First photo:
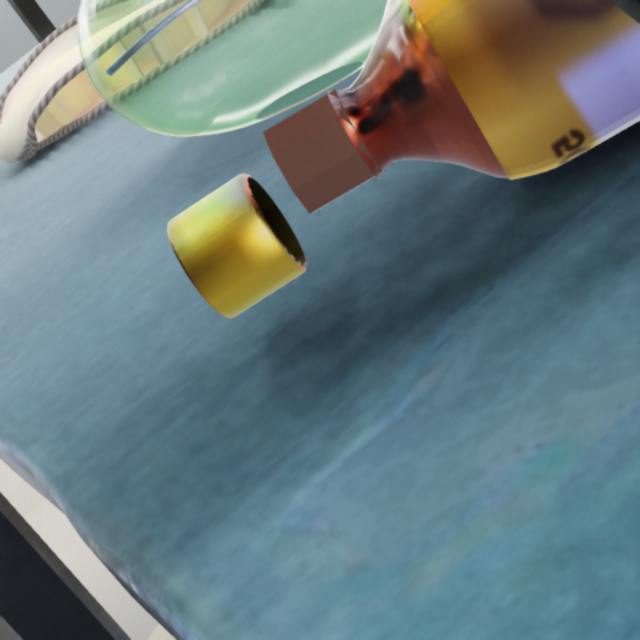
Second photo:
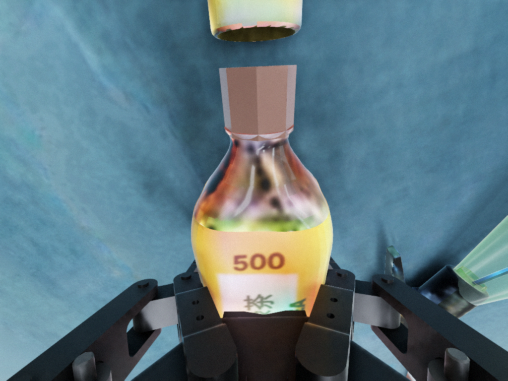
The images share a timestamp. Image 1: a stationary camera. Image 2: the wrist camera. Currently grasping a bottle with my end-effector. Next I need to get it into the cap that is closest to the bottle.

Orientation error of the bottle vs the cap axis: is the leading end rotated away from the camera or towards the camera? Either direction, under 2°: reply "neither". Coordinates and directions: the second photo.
towards
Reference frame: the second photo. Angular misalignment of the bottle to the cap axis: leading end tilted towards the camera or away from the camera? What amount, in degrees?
towards, 3°
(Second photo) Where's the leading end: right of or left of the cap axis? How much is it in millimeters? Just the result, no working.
0 mm
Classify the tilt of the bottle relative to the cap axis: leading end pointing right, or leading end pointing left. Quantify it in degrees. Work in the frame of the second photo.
right, 1°
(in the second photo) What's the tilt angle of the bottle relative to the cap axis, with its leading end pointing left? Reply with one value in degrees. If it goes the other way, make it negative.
-1
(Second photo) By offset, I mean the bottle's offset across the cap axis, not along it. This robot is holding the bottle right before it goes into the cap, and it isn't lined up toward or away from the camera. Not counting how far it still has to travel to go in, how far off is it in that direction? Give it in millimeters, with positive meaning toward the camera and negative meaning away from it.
+10 mm
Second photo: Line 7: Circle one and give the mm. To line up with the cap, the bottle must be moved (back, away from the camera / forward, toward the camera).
Back, away from the camera, 10 mm
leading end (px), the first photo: (289, 172)
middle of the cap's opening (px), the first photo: (276, 220)
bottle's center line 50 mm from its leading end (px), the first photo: (446, 80)
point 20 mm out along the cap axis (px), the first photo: (336, 181)
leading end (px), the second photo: (257, 66)
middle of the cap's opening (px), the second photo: (256, 35)
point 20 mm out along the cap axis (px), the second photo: (258, 93)
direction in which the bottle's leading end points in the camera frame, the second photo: [-0.04, -0.87, -0.50]
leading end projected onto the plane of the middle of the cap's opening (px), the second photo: (256, 29)
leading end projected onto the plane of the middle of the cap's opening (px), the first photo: (257, 193)
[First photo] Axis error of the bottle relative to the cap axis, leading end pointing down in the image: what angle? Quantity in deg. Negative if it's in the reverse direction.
-3
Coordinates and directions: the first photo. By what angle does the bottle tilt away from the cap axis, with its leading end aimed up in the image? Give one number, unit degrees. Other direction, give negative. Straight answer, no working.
3
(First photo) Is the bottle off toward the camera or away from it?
toward
